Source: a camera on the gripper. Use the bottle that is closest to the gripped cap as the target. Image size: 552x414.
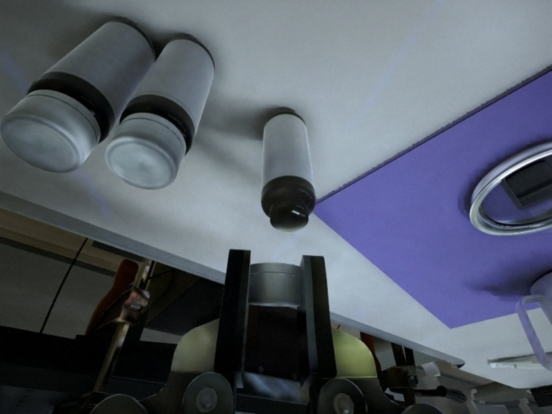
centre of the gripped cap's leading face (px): [275, 267]
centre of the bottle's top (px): [289, 220]
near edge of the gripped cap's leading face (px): [274, 262]
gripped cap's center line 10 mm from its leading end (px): [274, 295]
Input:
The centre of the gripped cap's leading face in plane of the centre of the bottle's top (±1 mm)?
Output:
no
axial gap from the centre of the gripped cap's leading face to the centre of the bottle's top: 19.4 mm
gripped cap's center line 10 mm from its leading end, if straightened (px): [275, 292]
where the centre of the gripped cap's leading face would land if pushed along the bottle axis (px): [275, 227]
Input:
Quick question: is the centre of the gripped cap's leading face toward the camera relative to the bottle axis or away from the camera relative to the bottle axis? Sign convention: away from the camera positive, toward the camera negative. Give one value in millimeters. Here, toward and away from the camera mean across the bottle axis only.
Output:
4.8
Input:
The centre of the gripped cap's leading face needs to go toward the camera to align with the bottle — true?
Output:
yes
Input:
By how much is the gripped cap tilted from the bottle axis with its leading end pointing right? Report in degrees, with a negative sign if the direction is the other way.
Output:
3
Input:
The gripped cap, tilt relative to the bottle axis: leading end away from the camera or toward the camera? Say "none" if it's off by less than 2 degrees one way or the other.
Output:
toward
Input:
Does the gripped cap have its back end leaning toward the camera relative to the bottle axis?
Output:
no
